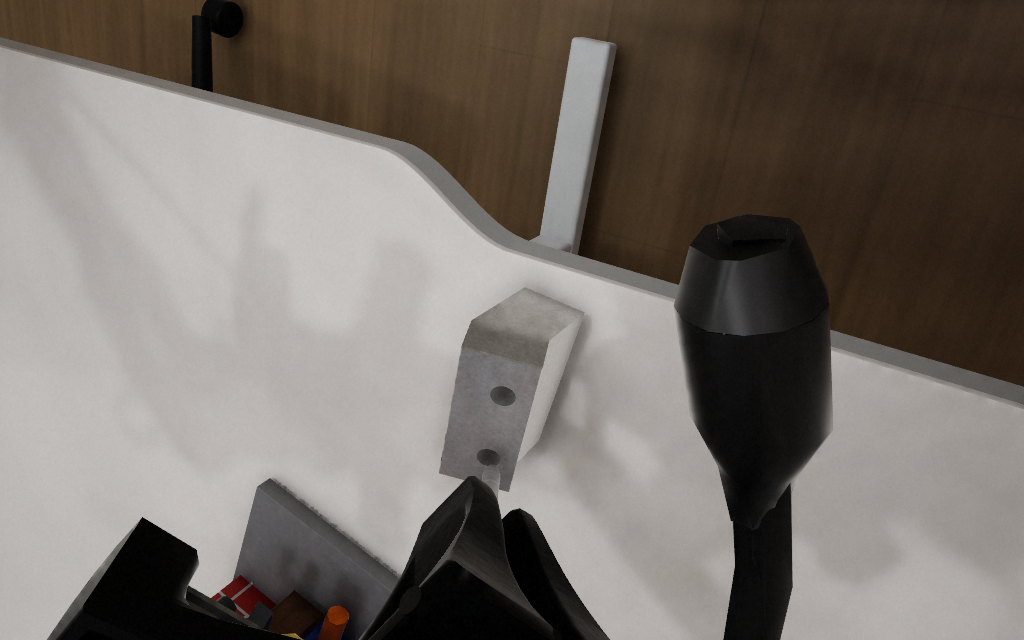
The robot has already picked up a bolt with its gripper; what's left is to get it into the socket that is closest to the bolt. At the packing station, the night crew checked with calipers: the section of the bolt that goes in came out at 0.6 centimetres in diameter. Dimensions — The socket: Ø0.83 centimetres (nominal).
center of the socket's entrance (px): [488, 457]
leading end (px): [492, 467]
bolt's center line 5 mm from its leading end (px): [491, 476]
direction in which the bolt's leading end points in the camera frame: [0.06, -0.48, 0.88]
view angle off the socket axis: 48°
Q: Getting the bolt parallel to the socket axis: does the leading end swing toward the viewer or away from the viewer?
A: toward
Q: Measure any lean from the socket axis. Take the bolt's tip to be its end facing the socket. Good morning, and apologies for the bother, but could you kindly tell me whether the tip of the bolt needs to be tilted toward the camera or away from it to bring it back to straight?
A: Toward
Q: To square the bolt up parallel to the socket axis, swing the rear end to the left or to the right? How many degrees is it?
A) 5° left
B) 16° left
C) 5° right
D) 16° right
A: A
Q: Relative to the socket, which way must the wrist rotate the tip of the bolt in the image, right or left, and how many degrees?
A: Right, 5 degrees
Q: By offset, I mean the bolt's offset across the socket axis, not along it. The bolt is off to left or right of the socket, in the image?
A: Right
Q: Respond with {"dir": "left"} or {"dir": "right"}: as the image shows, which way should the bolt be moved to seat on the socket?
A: {"dir": "left"}
